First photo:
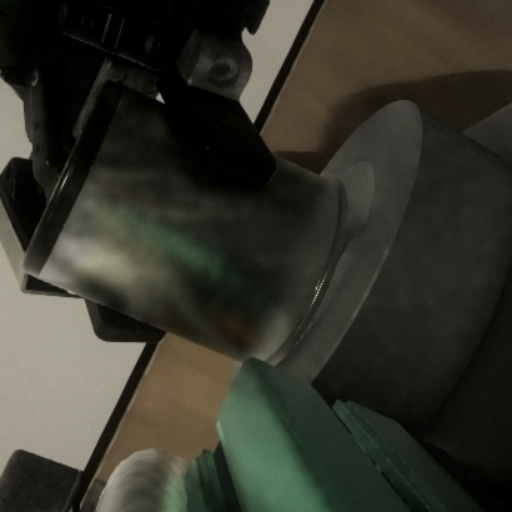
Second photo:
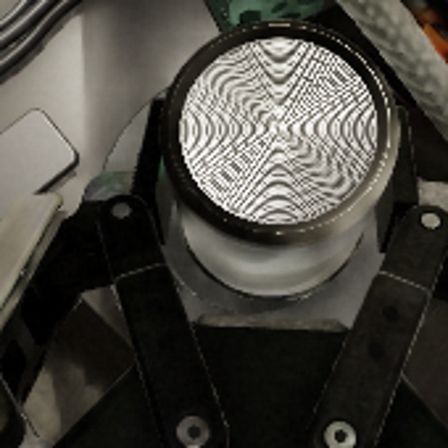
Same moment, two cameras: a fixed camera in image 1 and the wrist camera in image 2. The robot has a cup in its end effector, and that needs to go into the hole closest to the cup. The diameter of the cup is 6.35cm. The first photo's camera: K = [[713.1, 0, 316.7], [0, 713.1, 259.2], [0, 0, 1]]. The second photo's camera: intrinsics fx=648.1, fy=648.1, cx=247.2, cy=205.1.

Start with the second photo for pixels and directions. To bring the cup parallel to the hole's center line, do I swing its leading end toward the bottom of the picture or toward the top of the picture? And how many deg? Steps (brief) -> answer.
Leading end at (271, 206)
50 mm back along its center line: (275, 155)
If it were straight, that would be at (276, 175)
The difference has a component of 20.0 px toward the top of the picture
At about 3.79 px/mm, that's 20.0 / 3.79 = 5.3 mm
Its rear end leans asin(5.3 / 50) = 6° that way, so its leading end points toward the bottom of the picture
So: Up, 6°
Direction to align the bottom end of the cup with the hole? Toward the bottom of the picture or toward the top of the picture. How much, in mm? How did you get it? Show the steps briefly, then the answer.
Leading end at (271, 206), hole at (252, 214)
Gap along the axis ≈ 3.6 mm
Pushed straight in, it lands at (271, 208)
Its miss has a component of 5.9 px toward the top of the picture
Scale that way ≈ 2.92 px/mm
Offset = 5.9 / 2.92 = 2.0 mm
So: Down, 2.0 mm
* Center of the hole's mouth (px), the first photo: (313, 259)
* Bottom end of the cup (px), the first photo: (291, 273)
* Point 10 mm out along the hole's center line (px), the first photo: (284, 244)
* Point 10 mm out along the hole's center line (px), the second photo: (252, 209)
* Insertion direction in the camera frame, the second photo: [0.01, 0.16, 0.99]
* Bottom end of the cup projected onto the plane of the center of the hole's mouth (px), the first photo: (301, 278)
